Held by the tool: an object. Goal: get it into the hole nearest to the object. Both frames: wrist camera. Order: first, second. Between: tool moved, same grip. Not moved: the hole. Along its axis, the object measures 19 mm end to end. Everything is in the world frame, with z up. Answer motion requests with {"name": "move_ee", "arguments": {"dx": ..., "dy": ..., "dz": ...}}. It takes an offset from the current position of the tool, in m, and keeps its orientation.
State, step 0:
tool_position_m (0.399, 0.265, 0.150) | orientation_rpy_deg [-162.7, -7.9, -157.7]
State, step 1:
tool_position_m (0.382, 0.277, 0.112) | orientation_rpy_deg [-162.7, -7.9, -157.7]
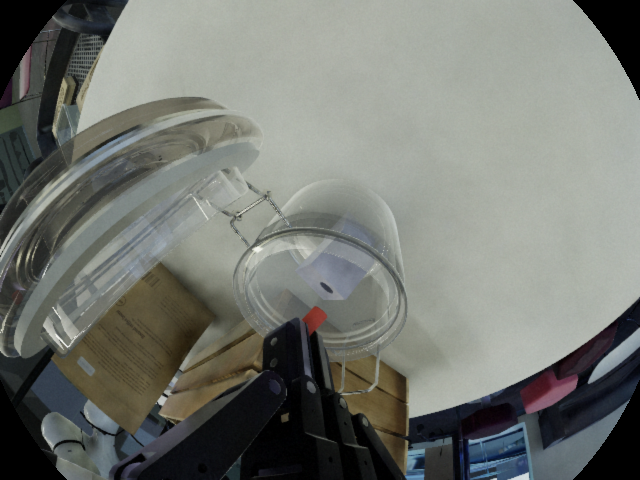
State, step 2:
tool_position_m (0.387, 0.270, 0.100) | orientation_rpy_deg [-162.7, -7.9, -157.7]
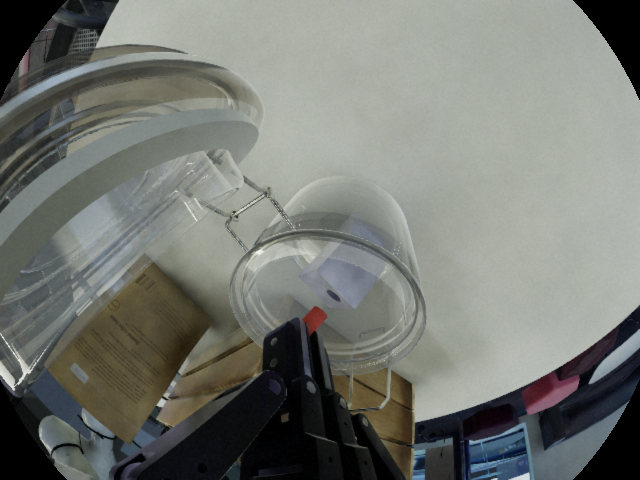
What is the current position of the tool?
(0.387, 0.270, 0.100)
